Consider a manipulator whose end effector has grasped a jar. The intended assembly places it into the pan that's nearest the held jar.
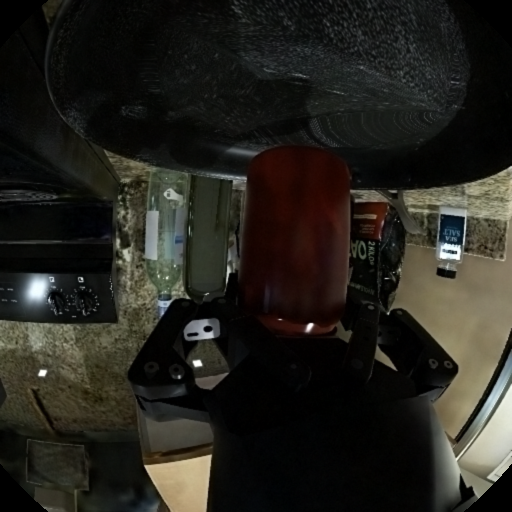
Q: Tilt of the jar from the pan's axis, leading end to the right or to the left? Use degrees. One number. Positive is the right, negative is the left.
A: -1

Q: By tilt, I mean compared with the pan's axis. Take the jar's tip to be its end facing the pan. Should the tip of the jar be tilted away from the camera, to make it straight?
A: No

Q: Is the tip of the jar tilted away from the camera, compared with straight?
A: Yes

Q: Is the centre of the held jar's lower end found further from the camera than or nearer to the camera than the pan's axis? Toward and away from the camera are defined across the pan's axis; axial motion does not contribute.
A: further

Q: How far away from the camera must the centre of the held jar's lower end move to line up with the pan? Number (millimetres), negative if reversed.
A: -22.4

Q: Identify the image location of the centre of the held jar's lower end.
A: [298, 167]

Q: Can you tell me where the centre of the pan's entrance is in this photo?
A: [296, 148]

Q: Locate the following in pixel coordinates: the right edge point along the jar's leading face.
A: [345, 171]

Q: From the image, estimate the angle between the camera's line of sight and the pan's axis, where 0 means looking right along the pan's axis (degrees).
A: 70 degrees

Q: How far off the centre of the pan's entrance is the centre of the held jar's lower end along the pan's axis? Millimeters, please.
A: 6.8 mm

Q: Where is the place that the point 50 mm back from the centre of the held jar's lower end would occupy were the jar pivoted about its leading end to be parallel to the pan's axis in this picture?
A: [293, 236]

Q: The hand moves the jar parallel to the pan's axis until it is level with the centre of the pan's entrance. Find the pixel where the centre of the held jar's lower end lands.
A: [299, 159]

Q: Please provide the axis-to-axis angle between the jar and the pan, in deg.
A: 11 degrees
